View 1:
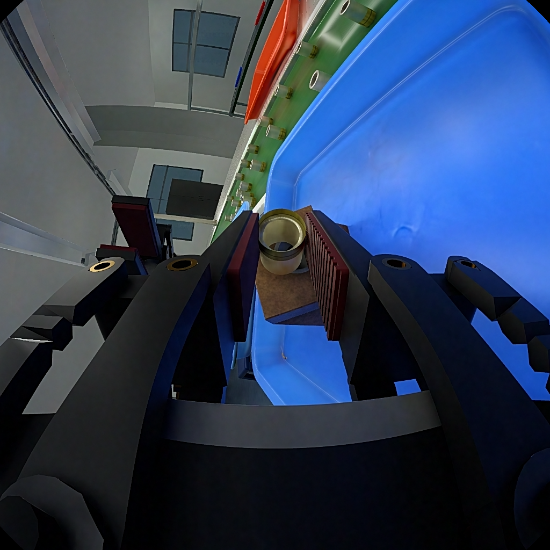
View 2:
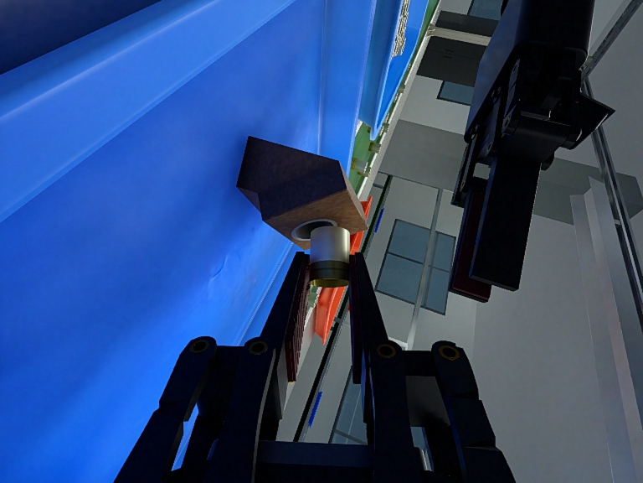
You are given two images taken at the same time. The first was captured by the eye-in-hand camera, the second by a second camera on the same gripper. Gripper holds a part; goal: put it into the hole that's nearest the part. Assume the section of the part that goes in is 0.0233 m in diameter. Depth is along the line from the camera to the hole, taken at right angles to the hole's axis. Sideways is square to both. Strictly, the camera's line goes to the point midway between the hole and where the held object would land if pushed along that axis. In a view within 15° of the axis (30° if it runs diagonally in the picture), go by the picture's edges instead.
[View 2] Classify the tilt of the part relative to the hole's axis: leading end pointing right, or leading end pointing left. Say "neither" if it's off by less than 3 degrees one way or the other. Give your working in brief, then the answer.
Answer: Leading end at [330, 233]
30 mm back along its center line: [330, 283]
If it were straight, that would be at [342, 281]
The difference has a component of 12.2 px left
At about 1.79 px/mm, that's 12.2 / 1.79 = 6.8 mm
Its tail end leans asin(6.8 / 30) = 13° that way, so its leading end points right
=> Right
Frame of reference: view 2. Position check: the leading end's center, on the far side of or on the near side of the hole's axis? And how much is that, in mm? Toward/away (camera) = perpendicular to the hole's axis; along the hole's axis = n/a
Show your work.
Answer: View 2: leading end at [330, 233], hole at [314, 230]
View 1: leading end at [281, 255], hole at [297, 250]
Let g be the gap along the axis, d the offset away from view 2's camera, and s the offset to the right in view 2
s ≈ 8.8 mm
In view 2 it looks 3.8 mm out along the axis: 0.91 g + 0.41 d - 0.01 s = 3.8
In view 1 it looks 0.7 mm out along the axis: 0.43 g + 0.86 d + 0.25 s = 0.7
Solving: g = 6.5 mm, d = -5.0 mm
=> 5.0 mm to the near side
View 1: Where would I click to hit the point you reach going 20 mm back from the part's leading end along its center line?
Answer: [281, 239]
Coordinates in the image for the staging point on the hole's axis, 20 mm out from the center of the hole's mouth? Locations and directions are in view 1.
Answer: [291, 234]
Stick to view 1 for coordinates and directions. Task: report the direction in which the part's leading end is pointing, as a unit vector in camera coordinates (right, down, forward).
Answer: [0.02, 0.34, 0.94]
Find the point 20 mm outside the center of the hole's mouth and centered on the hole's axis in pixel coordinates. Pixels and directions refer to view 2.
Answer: [321, 260]
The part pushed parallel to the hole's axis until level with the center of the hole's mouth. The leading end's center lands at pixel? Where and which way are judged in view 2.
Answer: [327, 223]
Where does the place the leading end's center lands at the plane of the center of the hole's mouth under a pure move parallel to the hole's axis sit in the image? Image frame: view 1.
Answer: [283, 259]
